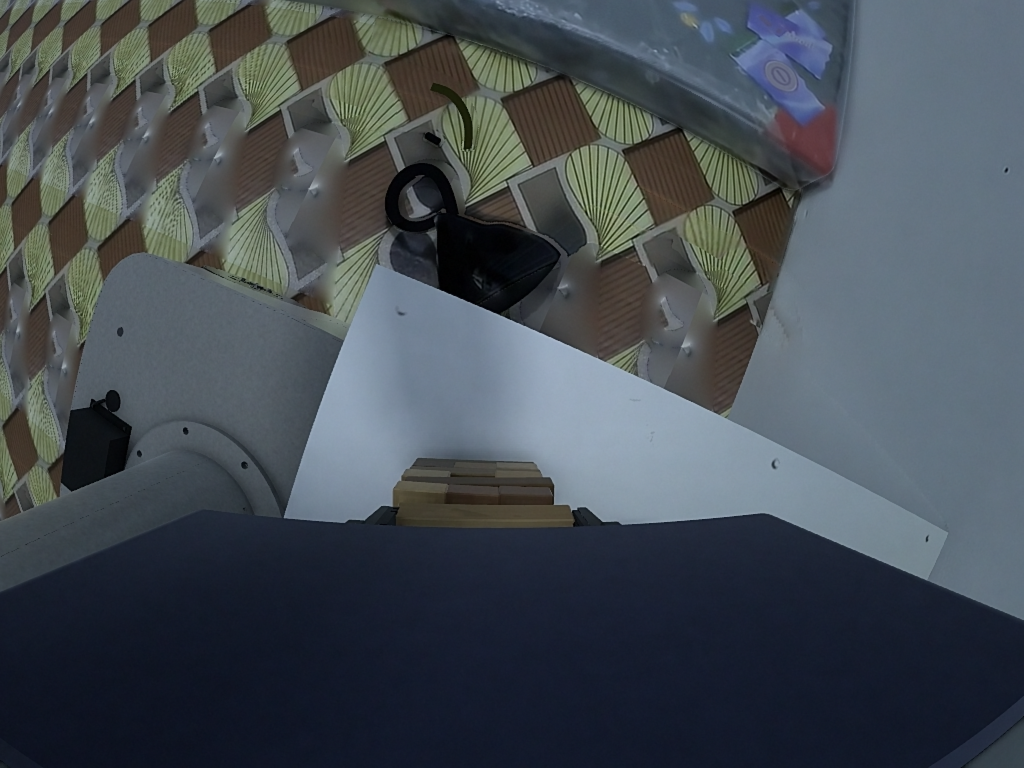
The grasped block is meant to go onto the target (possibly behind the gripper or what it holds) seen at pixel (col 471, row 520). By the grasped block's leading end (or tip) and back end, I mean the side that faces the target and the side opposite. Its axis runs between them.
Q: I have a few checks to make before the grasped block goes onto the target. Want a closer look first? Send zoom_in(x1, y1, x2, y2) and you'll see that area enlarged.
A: zoom_in(350, 370, 640, 660)
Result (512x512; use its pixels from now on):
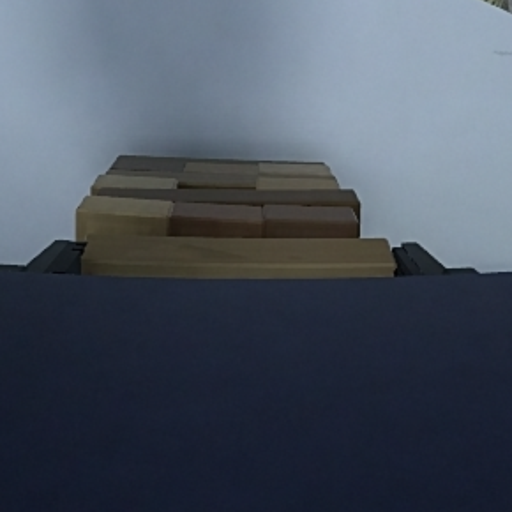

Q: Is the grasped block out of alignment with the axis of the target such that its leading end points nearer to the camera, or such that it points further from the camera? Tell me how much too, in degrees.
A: nearer, 8 degrees

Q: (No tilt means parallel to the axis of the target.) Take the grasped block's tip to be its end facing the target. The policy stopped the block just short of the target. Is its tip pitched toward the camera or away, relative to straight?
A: Its tip is pitched toward the camera.

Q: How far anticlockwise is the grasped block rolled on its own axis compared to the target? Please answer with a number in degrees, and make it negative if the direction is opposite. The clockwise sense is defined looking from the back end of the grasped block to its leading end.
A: 1

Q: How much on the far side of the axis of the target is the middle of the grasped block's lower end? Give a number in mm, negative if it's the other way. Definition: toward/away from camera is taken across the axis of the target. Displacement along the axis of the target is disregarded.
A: 0.5
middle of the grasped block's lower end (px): (236, 280)
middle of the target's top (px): (214, 265)
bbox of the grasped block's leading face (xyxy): [85, 232, 387, 320]
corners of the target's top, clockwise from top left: (166, 216), (264, 220), (261, 311), (166, 308)
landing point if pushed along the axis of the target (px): (236, 268)
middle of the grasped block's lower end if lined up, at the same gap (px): (213, 277)
